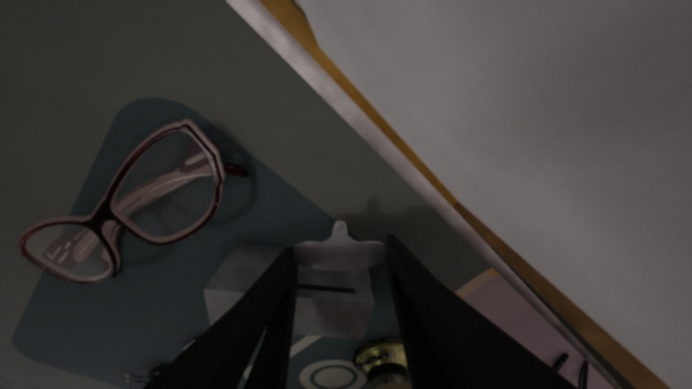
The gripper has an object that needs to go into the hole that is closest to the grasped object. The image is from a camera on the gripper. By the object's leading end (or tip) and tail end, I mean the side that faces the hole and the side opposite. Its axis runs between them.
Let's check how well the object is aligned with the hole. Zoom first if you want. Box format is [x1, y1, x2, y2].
[260, 170, 470, 380]
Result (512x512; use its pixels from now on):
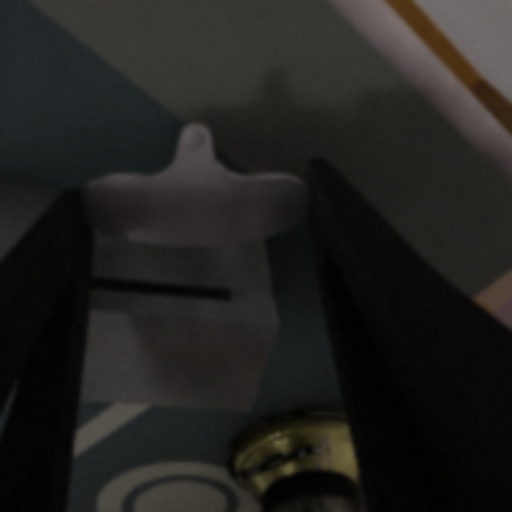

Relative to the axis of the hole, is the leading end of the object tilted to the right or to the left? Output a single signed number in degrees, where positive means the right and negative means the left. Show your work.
Leading end at (195, 243)
20 mm back along its center line: (195, 160)
If it were straight, that would be at (212, 161)
The difference has a component of 16.8 px to the left
At about 5.59 px/mm, that's 16.8 / 5.59 = 3.0 mm
Its tail end leans asin(3.0 / 20) = 9° that way, so its leading end points to the right
Answer: 9

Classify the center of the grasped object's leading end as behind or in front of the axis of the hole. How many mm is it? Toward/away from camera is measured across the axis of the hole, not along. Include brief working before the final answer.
Leading end at (195, 243), hole at (131, 286)
Gap along the axis ≈ 20.3 mm
Pushed straight in, it lands at (180, 313)
Its miss has a component of 19.6 px toward the viewer
Scale that way ≈ 4.01 px/mm
Offset = 19.6 / 4.01 = 4.9 mm
Answer: In front, 4.9 mm

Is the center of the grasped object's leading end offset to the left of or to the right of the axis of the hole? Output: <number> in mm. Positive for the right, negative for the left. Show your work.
Leading end at (195, 243), hole at (131, 286)
Gap along the axis ≈ 20.3 mm
Pushed straight in, it lands at (180, 313)
Its miss has a component of 53.1 px to the right
Scale that way ≈ 4.6 px/mm
Offset = 53.1 / 4.6 = 11.5 mm
Answer: 11.5

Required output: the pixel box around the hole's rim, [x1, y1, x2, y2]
[25, 270, 231, 301]

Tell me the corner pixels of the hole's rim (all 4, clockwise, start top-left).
(29, 270), (230, 289), (231, 301), (25, 282)

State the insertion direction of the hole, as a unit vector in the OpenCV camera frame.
[-0.17, 0.89, 0.42]

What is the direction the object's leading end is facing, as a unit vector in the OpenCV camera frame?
[-0.02, 0.90, 0.43]
